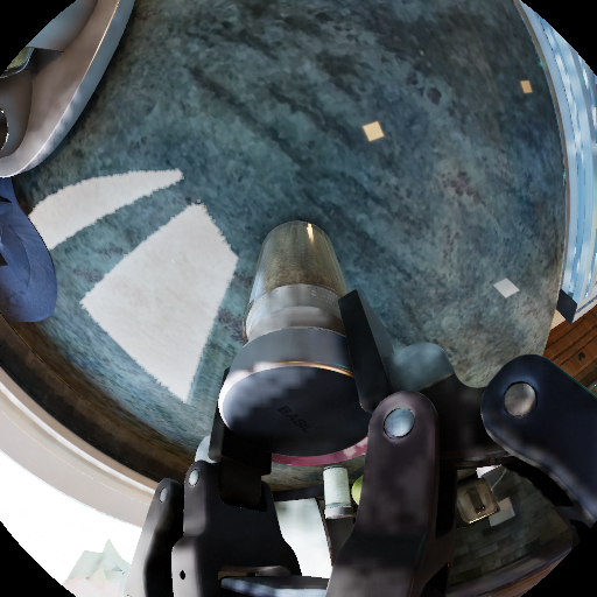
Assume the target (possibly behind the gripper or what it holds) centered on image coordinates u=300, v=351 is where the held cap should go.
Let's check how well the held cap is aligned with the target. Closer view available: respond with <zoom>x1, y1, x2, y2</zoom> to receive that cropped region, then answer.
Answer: <zoom>180, 270, 420, 510</zoom>
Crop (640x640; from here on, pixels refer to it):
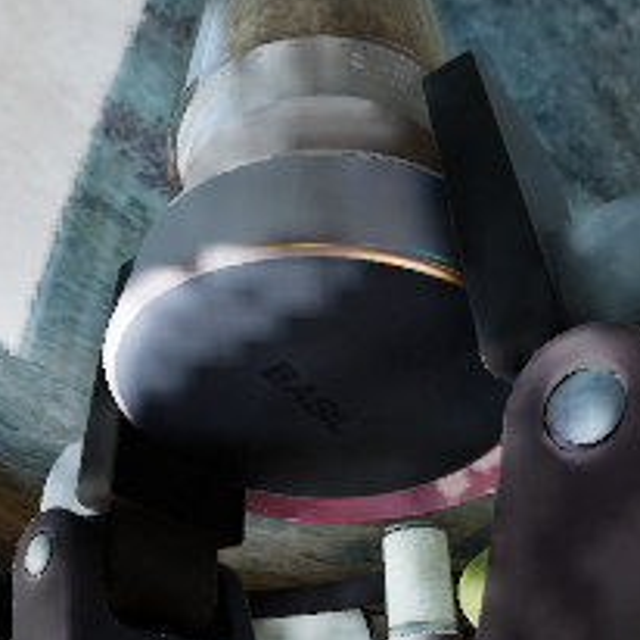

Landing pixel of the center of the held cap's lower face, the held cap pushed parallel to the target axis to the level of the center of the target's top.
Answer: (326, 217)

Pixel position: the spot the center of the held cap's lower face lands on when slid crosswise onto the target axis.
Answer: (324, 304)

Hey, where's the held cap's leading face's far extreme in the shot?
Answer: (330, 413)

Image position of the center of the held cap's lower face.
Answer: (328, 306)

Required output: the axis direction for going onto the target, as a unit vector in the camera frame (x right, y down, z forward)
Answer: [-0.01, -0.56, 0.83]

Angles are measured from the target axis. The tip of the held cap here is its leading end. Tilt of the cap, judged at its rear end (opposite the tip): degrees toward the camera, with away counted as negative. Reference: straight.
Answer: 6°

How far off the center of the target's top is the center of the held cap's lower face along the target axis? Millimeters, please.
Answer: 14 mm

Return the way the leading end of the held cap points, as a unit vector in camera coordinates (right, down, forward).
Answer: [0.03, -0.47, 0.88]

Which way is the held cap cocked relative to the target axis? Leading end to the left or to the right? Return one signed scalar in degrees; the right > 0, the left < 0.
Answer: 2

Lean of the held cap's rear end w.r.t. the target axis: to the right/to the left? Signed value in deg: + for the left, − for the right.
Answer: 2

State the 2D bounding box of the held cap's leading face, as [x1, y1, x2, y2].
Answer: [136, 145, 520, 413]

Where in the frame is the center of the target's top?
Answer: (322, 216)

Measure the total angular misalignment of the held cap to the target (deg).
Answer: 6°
